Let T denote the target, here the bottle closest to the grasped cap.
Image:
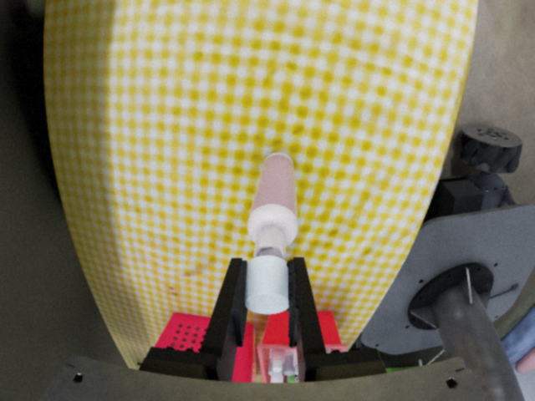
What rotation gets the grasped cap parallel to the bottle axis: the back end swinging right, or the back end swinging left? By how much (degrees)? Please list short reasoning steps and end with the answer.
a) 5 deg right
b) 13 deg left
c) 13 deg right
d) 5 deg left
Leading end at (267, 267)
20 mm back along its center line: (267, 296)
If it were straight, that would be at (264, 292)
The difference has a component of 2.9 px right
At about 1.79 px/mm, that's 2.9 / 1.79 = 1.6 mm
Its back end leans asin(1.6 / 20) = 5° that way, so its leading end points left
=> d
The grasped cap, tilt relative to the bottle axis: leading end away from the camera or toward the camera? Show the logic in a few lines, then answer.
If it were straight, the grasped cap would be seen about 45° from end-on
It's seen about 55° from end-on
Its back end leans 55 - 45 = 10° away from the camera, so its leading end points toward the camera
=> Toward
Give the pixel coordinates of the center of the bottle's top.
(269, 256)
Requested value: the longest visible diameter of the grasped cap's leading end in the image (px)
42 px
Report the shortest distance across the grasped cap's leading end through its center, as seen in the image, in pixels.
24 px
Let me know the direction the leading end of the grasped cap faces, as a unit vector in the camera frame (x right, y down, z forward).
[0.01, -0.65, 0.76]
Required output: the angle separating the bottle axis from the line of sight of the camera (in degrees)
42 deg
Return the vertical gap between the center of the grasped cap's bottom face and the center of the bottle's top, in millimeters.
10.2 mm
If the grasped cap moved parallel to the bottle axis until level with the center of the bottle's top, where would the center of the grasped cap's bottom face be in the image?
(269, 256)
